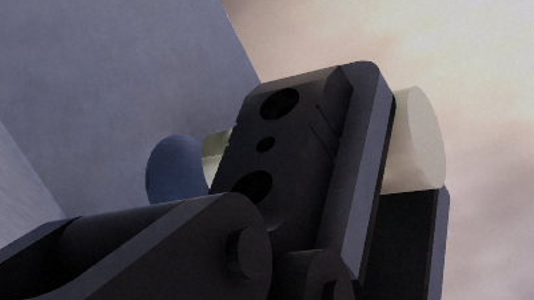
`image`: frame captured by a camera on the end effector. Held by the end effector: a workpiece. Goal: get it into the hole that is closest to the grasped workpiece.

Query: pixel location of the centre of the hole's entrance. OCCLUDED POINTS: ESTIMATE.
(184, 184)
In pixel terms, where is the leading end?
(224, 171)
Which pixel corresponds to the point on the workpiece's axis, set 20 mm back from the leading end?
(321, 155)
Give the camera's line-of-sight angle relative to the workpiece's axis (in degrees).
58
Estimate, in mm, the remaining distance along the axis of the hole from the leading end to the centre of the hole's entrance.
11.0 mm
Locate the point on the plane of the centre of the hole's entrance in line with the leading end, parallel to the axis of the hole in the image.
(186, 167)
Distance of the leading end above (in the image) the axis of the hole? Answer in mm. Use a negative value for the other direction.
3.3
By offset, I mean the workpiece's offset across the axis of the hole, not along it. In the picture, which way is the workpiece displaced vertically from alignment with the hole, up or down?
Up
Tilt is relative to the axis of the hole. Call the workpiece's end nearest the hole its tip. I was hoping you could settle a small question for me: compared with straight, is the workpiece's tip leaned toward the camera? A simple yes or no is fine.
Yes
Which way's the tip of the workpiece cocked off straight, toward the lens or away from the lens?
Toward
